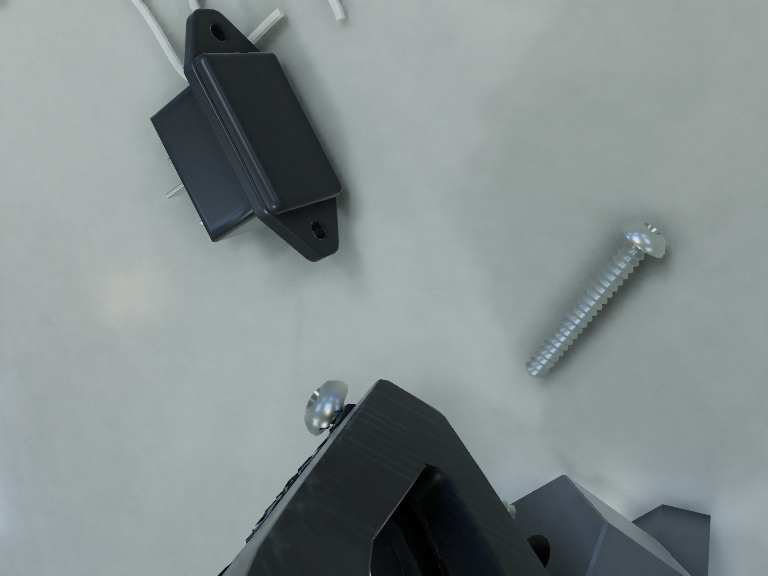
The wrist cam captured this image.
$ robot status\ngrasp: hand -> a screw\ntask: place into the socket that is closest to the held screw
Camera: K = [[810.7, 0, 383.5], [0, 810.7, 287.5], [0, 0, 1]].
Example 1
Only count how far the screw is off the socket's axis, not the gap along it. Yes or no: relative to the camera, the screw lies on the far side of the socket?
No
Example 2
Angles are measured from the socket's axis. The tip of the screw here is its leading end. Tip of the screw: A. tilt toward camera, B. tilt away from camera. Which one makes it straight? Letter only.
B
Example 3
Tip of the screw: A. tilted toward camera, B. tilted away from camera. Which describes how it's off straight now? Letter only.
A
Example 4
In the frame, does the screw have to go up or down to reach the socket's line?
It has to go down in the frame.
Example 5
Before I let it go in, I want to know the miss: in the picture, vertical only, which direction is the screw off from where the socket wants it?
Up
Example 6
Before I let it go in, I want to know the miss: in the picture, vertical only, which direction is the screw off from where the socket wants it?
Up
